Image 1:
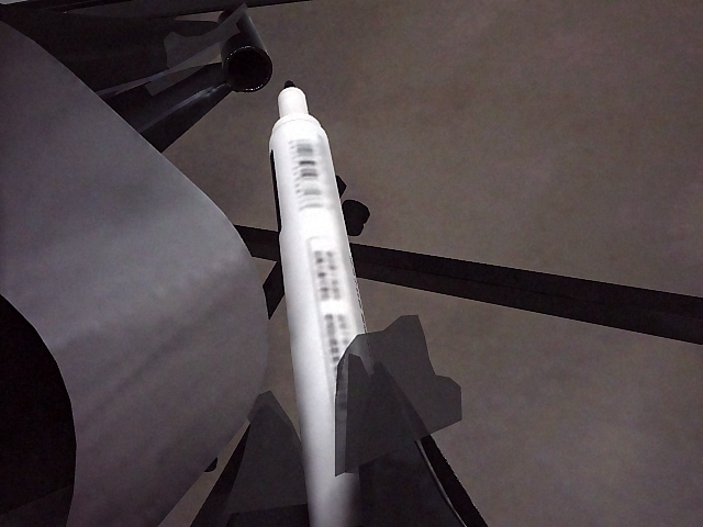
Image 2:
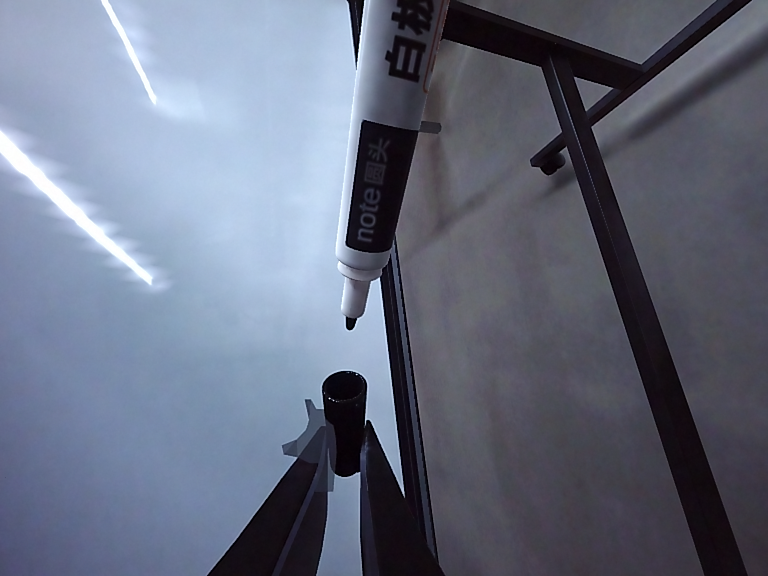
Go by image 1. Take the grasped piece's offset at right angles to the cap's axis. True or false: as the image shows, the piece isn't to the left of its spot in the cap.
True
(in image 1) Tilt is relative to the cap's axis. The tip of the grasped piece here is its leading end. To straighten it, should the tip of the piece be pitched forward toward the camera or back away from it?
The tip should be pitched back away from the camera.
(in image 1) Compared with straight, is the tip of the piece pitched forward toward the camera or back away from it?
The tip is pitched forward toward the camera.
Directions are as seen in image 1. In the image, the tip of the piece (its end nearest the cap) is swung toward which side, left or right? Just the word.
right
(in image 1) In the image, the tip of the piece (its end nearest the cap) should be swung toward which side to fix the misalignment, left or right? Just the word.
left
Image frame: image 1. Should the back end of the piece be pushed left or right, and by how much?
Right, 8°
